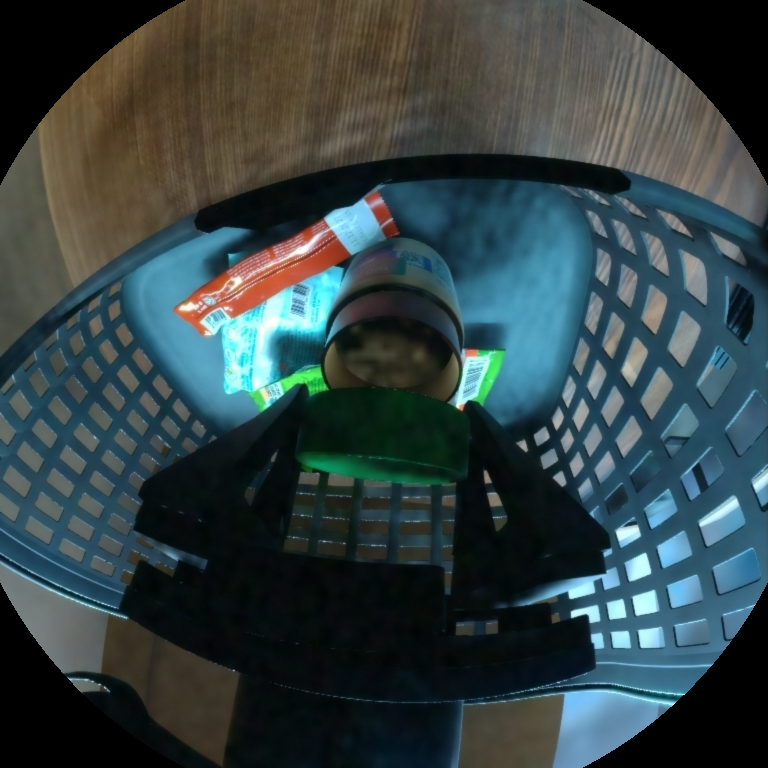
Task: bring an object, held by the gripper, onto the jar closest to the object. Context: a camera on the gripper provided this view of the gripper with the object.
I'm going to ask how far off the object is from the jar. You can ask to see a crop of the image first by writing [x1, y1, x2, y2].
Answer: [260, 240, 550, 530]
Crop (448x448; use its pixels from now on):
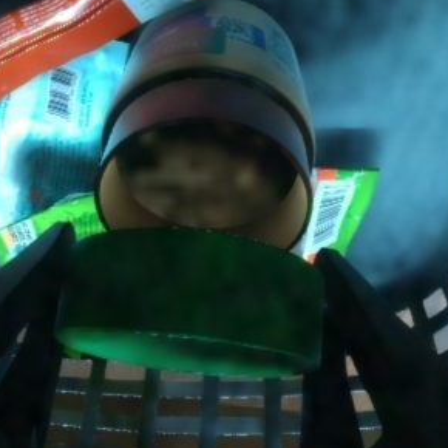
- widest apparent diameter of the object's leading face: 257 px
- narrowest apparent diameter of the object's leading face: 80 px
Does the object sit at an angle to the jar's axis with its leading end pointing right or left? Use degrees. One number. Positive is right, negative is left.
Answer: 1.1
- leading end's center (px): [195, 279]
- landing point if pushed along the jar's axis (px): [199, 234]
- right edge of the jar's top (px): [311, 222]
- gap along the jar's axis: 16.1 mm
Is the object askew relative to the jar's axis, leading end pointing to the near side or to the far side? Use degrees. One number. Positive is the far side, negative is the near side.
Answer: -20.0
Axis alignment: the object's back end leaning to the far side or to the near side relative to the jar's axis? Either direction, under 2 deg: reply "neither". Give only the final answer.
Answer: far side
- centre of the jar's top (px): [202, 211]
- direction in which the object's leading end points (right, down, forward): [0.12, -0.90, 0.41]
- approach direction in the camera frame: [0.08, -0.71, 0.70]
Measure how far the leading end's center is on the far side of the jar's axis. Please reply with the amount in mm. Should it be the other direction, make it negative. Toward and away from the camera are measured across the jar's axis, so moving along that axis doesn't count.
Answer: 9.0
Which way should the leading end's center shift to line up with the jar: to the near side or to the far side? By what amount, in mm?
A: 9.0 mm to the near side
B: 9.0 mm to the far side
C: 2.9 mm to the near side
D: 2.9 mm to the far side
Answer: A
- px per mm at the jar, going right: 3.8
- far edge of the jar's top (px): [195, 278]
